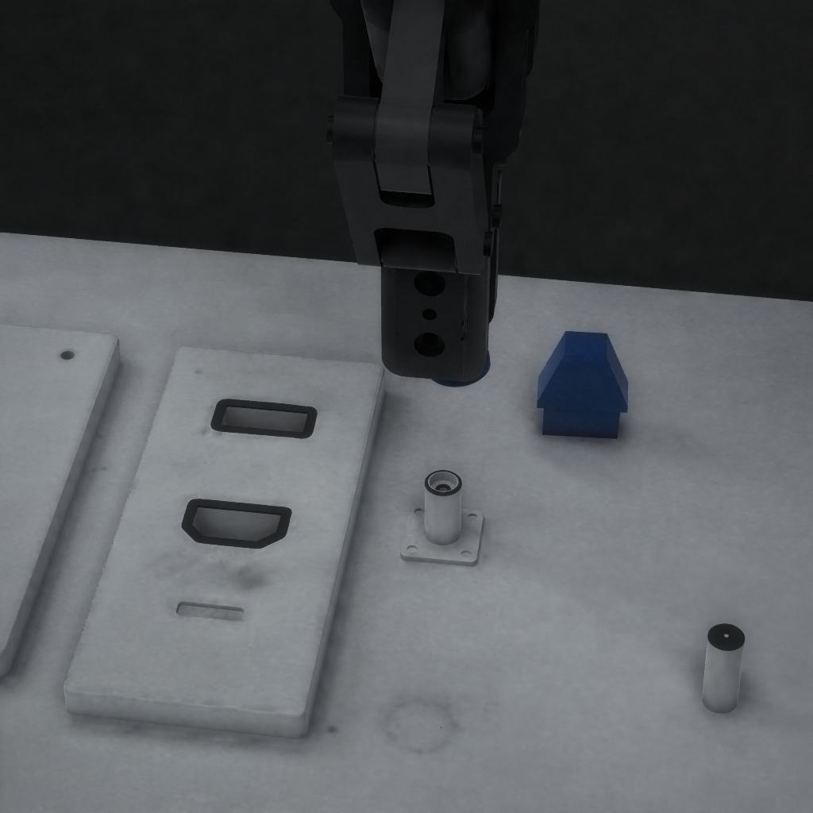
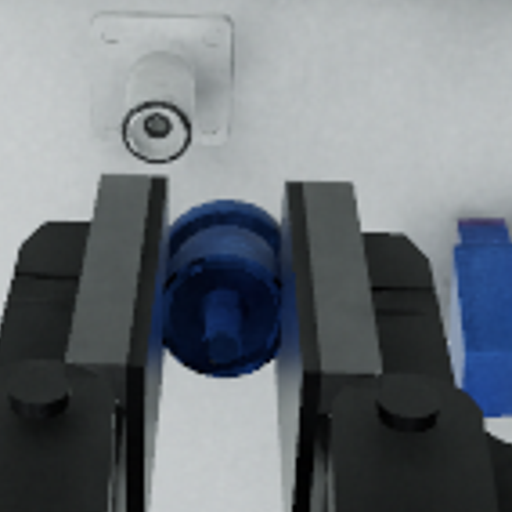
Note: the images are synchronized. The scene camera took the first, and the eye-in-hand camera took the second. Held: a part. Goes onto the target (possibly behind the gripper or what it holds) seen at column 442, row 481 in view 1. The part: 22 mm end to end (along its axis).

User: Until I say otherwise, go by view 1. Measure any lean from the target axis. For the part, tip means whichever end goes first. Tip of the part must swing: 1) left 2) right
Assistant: 1
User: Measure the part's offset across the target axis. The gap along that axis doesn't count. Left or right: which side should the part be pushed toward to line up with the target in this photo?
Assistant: left
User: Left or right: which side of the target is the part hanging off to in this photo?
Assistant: right
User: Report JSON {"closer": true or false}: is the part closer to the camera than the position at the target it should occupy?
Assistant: {"closer": false}
